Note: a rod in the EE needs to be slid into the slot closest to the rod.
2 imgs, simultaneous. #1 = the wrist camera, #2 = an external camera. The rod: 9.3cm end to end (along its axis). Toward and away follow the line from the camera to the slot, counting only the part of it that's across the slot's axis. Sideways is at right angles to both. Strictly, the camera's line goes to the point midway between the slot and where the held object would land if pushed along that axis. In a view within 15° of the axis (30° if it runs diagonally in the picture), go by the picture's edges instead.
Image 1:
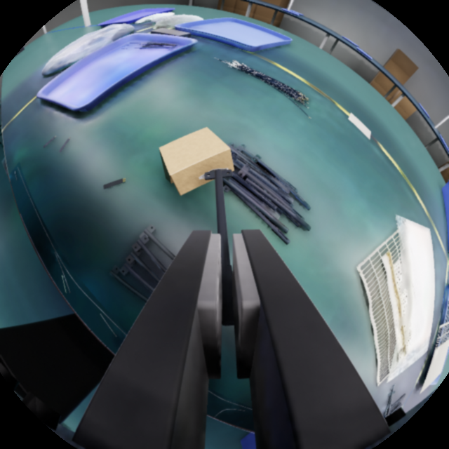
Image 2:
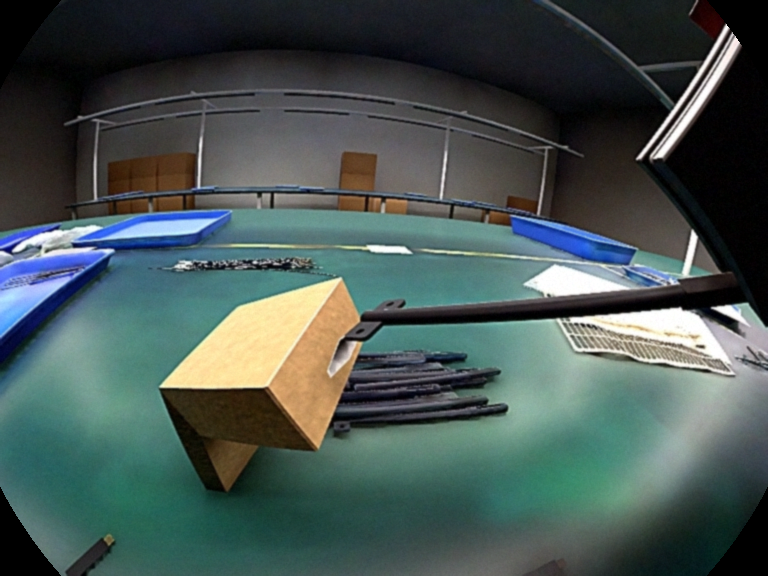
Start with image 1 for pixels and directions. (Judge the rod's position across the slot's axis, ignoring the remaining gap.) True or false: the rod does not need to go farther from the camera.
False
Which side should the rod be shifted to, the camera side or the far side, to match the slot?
The far side, 7.1 mm.
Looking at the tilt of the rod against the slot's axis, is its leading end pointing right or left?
right
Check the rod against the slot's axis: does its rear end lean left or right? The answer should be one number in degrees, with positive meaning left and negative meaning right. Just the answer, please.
19
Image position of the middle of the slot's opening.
(213, 172)
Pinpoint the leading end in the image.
(218, 170)
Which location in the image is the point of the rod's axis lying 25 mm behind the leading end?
(219, 196)
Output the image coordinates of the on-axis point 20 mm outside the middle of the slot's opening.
(225, 188)
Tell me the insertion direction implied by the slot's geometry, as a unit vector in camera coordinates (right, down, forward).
[-0.42, -0.71, 0.56]
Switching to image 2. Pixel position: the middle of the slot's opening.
(344, 349)
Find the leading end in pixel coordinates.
(365, 318)
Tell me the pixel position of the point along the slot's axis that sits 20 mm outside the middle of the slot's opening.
(414, 337)
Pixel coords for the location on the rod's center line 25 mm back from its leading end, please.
(455, 314)
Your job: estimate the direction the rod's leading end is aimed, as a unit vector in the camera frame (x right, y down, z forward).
[-0.76, 0.09, 0.64]
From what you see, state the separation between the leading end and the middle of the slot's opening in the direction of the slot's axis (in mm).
9.2
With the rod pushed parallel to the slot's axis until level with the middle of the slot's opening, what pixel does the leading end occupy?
(334, 324)
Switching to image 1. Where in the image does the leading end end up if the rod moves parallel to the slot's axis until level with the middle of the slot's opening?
(212, 164)
